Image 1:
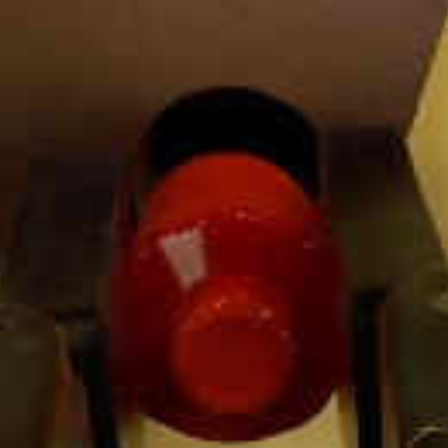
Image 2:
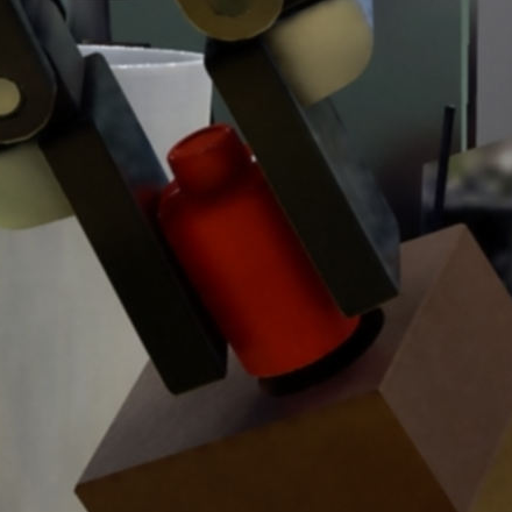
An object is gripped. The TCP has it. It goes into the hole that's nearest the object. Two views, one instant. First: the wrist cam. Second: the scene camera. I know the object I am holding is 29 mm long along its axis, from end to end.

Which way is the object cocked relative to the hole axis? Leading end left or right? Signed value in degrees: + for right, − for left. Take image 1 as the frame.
-3.8
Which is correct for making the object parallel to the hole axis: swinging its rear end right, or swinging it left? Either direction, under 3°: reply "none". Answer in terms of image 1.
Left
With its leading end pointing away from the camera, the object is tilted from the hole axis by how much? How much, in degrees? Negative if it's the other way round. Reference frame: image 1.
+4.3
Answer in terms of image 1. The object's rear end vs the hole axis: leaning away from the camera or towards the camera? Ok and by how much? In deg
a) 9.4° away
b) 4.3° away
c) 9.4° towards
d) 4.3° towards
d
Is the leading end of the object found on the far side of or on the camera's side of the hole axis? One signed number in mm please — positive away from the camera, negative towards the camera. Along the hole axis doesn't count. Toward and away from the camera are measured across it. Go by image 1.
+3.7
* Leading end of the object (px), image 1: (228, 238)
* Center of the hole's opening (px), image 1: (233, 184)
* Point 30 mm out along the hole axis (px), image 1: (205, 320)
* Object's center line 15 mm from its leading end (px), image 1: (230, 294)
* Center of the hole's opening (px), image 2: (321, 349)
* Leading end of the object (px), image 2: (302, 342)
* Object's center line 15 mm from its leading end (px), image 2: (248, 236)
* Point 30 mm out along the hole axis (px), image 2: (193, 152)
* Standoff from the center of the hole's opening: 3.5 mm
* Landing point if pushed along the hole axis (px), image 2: (317, 365)
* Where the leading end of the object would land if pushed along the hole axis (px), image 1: (231, 224)
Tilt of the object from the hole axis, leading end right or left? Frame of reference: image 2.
Left
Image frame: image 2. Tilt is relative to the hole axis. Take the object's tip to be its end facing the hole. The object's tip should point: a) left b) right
b
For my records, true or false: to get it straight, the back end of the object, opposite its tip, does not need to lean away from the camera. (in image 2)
True
